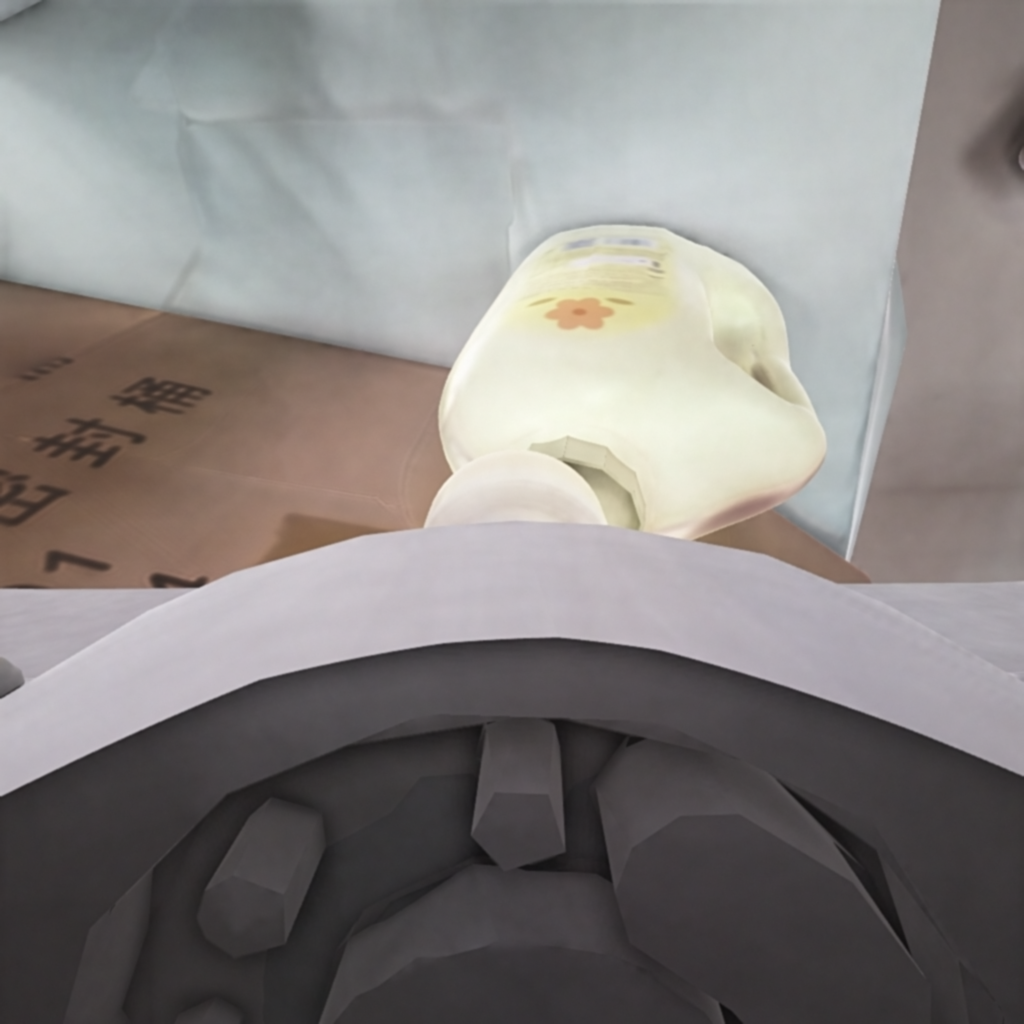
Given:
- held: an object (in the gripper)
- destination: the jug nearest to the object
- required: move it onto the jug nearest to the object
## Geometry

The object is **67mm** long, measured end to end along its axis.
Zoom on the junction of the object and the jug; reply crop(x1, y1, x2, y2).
crop(360, 370, 730, 740)
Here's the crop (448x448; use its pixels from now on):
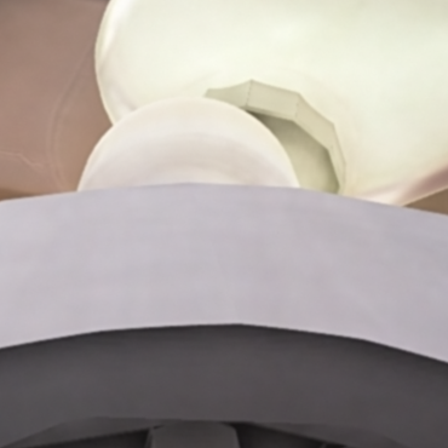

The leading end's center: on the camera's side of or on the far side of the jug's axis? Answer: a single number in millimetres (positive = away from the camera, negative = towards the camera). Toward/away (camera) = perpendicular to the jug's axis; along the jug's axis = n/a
-0.4

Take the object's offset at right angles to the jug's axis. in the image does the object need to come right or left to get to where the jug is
right

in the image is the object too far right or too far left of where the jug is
too far left

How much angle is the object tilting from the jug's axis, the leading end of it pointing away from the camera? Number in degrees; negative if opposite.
21

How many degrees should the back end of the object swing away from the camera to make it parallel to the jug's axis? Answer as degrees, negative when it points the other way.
21
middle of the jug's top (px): [251, 184]
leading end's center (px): [188, 202]
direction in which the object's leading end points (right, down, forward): [0.01, -0.27, 0.96]
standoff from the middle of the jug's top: 14.5 mm
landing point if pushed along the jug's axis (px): [197, 171]
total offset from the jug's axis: 15.7 mm
